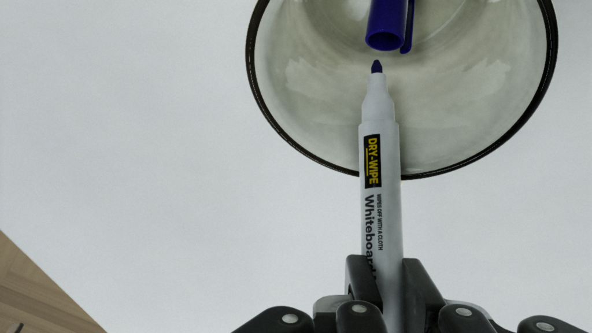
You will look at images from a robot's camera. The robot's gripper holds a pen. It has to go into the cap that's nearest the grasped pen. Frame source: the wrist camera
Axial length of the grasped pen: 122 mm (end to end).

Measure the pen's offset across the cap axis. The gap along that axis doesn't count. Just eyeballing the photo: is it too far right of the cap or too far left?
It's too far left.
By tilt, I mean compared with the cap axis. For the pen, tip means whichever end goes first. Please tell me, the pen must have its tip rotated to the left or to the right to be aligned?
To the right.
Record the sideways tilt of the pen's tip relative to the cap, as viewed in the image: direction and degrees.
Left, 8°
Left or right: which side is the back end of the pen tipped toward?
Right
